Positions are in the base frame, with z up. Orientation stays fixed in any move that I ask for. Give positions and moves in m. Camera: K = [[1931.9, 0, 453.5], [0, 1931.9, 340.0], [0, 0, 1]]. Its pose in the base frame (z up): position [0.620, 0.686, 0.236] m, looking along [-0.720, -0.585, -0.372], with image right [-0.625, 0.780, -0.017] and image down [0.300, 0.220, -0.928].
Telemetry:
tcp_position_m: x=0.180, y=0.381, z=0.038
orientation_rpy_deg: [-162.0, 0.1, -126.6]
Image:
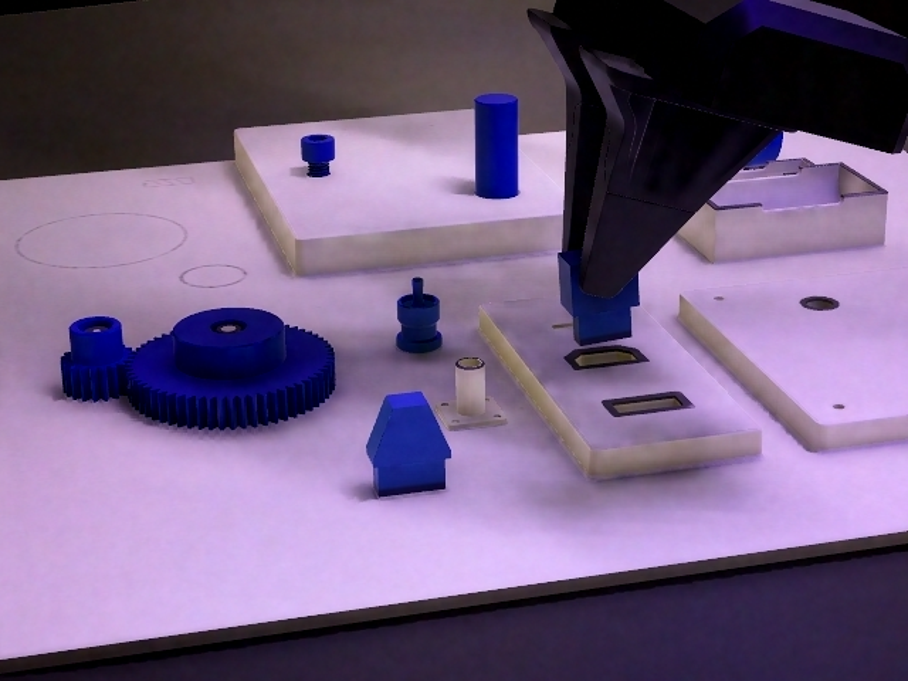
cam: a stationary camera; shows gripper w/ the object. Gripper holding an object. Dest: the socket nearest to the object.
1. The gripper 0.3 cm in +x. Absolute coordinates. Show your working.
Now at x=0.180, y=0.381, z=0.038
Move by x=0.003, y=0.000, z=0.000
x: 0.180 + 0.003 = 0.183
y: 0.381 + 0.000 = 0.381
z: 0.038 + 0.000 = 0.038
Answer: x=0.183, y=0.381, z=0.038
